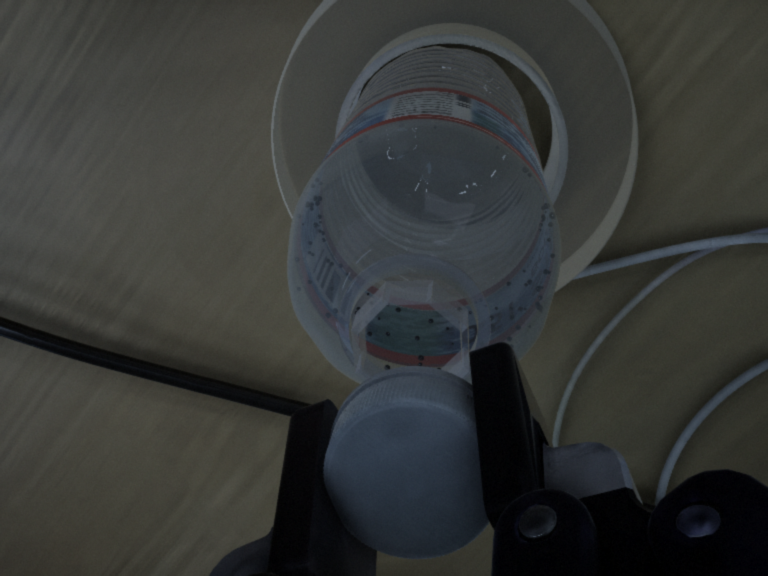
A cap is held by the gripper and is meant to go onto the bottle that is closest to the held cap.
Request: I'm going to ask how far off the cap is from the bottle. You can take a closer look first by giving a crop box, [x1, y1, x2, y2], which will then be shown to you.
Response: [230, 190, 570, 530]
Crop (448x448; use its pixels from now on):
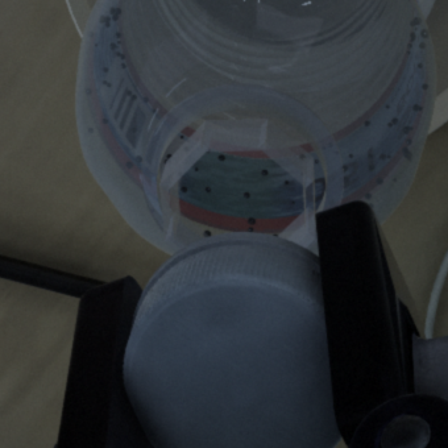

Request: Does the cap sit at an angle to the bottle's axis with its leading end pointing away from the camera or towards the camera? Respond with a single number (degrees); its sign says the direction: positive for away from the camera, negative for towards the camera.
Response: 6

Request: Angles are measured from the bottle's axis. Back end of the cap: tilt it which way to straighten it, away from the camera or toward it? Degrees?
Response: Away from the camera, 6°

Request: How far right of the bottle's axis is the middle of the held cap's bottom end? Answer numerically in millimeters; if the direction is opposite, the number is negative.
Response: 3

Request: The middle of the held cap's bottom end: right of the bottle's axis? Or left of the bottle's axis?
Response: Right

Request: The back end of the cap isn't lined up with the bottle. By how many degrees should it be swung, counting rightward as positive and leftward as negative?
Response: +3°

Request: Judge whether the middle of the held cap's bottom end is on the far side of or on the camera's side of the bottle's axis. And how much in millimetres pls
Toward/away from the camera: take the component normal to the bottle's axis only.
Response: Far side, 4 mm

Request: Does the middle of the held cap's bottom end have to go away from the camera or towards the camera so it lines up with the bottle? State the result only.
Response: Towards

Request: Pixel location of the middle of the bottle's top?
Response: (237,212)

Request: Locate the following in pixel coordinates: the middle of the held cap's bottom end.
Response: (248,338)

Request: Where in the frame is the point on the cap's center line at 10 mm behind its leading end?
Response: (239,377)

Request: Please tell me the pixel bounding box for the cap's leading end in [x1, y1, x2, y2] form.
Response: [134, 231, 363, 440]

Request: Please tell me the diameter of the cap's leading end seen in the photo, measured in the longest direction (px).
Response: 231 px

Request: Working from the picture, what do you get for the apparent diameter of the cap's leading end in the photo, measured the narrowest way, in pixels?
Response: 207 px

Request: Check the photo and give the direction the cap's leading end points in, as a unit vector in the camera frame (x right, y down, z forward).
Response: [0.13, -0.28, 0.95]

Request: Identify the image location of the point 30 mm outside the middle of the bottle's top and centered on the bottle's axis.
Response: (222,324)

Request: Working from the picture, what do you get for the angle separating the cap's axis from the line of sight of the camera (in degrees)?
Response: 27°

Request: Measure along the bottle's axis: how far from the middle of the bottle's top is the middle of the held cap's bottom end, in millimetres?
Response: 26 mm

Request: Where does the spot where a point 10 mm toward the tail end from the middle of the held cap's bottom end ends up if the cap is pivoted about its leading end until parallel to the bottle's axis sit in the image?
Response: (243,385)

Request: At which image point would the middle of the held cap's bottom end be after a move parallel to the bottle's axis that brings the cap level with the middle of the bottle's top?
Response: (257,241)
